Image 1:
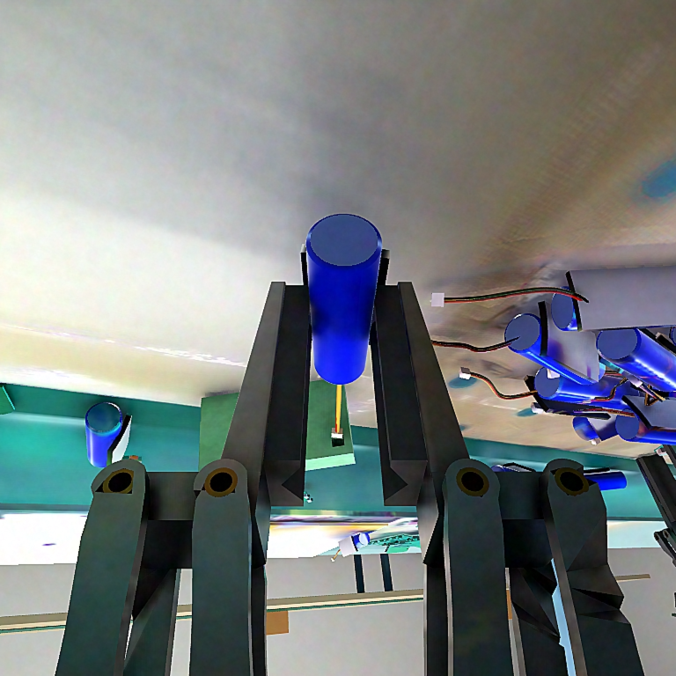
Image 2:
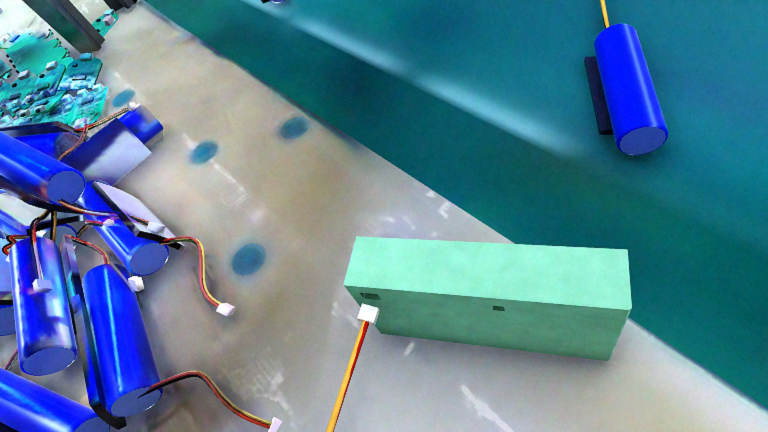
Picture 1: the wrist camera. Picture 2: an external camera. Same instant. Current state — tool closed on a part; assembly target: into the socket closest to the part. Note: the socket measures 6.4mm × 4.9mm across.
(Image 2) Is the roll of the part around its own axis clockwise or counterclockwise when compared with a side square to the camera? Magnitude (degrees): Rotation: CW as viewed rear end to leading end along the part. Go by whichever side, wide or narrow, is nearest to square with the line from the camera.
Counterclockwise, 14°

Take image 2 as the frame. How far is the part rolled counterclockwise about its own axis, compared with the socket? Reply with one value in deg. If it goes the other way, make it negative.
-10

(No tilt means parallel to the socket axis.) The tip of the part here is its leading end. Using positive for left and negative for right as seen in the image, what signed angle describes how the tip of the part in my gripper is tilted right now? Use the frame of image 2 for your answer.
-6°

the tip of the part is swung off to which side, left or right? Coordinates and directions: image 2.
right

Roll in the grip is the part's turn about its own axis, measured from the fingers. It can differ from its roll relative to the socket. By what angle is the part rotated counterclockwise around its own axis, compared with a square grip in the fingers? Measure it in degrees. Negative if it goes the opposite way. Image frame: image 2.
-3

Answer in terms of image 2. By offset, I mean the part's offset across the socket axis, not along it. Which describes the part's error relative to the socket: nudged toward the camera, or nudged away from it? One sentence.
It's nudged away from the camera.

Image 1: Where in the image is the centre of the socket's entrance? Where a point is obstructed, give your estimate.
[337, 441]

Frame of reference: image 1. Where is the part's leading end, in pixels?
[337, 434]

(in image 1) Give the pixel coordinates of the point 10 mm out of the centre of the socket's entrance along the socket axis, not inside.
[335, 435]

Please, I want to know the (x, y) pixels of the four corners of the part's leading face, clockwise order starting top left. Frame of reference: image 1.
[331, 431], [342, 431], [342, 438], [331, 437]

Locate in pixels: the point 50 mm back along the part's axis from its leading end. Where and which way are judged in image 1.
[338, 396]

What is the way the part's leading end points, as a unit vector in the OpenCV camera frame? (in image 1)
[-0.01, 0.51, 0.86]

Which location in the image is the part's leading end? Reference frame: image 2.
[371, 307]

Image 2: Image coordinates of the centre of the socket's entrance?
[370, 296]

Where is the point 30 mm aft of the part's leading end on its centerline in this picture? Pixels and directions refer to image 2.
[337, 400]

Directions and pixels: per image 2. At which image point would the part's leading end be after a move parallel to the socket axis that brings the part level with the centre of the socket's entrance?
[372, 300]

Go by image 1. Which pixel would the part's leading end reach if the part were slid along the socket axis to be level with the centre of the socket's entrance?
[337, 436]

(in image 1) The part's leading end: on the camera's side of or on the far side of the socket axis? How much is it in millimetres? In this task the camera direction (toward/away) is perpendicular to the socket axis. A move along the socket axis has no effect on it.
Far side, 3 mm
